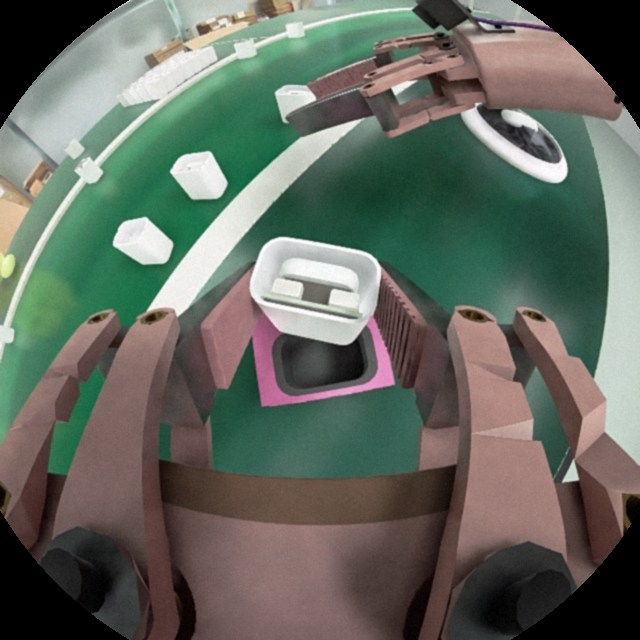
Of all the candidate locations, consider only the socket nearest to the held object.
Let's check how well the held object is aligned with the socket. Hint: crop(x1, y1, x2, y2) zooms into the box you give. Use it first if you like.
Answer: crop(170, 180, 420, 430)
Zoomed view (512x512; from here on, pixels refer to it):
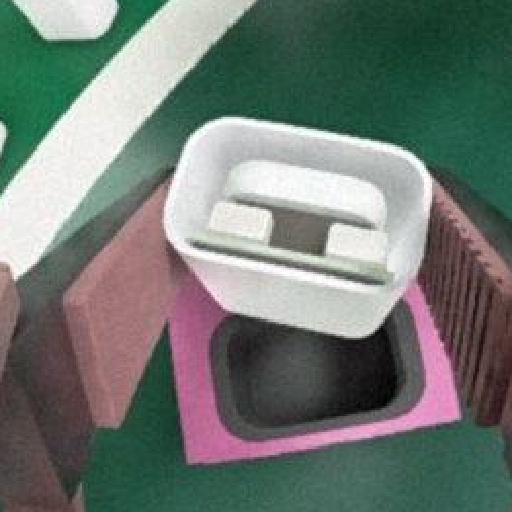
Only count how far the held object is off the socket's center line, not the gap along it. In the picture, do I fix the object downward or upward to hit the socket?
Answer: Fix it downward in the picture.
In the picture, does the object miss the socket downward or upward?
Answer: It misses upward in the picture.
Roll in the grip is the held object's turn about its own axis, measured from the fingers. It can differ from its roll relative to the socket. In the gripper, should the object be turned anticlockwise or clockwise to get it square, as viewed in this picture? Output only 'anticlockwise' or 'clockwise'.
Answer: anticlockwise
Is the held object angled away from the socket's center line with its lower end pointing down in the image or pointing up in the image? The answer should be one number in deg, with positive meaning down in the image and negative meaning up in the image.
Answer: 1
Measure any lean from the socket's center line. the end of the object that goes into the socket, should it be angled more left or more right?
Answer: right
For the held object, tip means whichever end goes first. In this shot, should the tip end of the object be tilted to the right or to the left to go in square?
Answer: It should be tilted to the right.
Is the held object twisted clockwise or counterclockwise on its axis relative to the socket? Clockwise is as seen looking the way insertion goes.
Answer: Clockwise
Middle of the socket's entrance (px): x=314, y=364
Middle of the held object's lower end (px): x=302, y=275
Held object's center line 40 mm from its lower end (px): x=298, y=211
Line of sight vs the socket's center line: 7 degrees
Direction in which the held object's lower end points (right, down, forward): [0.01, 0.26, 0.96]
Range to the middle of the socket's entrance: 13.8 cm
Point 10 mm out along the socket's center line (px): x=311, y=360
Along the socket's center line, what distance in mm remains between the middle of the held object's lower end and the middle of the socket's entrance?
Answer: Can't tell exactly when looking along the axis: roughly 7 to 21 mm. A look from the side would settle it.
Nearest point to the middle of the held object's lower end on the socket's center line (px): x=310, y=360
